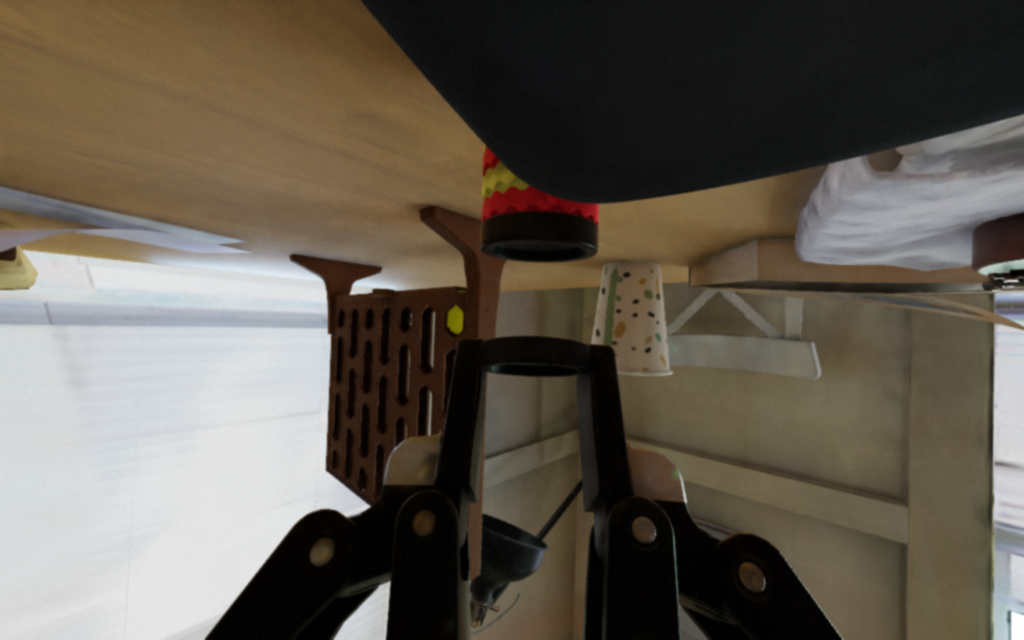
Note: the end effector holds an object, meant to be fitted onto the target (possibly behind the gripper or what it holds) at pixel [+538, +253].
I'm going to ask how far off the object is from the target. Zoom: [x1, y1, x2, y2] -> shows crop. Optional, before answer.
[410, 200, 640, 430]
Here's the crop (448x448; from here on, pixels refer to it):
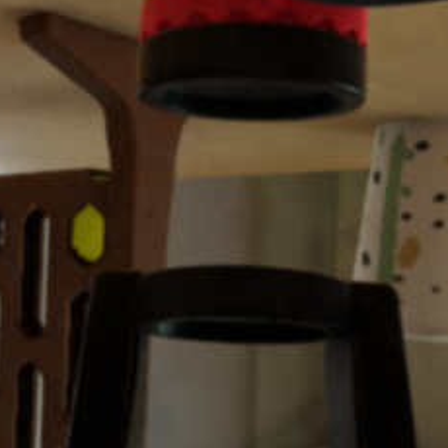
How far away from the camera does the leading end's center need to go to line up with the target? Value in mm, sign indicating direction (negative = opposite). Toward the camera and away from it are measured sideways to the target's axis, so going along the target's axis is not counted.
-1.5
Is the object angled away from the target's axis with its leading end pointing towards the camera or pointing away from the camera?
away
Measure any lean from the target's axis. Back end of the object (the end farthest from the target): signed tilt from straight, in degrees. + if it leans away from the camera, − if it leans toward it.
-14°
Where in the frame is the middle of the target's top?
(249, 103)
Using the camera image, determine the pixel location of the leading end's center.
(241, 287)
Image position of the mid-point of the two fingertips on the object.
(240, 308)
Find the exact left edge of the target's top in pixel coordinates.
(136, 100)
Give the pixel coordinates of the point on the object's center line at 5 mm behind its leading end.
(240, 322)
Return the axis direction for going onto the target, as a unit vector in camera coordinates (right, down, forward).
[0.04, -1.00, 0.02]
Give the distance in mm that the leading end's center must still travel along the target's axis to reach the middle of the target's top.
26.2 mm
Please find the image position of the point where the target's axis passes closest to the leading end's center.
(243, 288)
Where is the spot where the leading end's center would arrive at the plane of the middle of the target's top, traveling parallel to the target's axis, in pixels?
(248, 105)
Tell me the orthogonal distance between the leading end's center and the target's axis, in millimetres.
1.5 mm
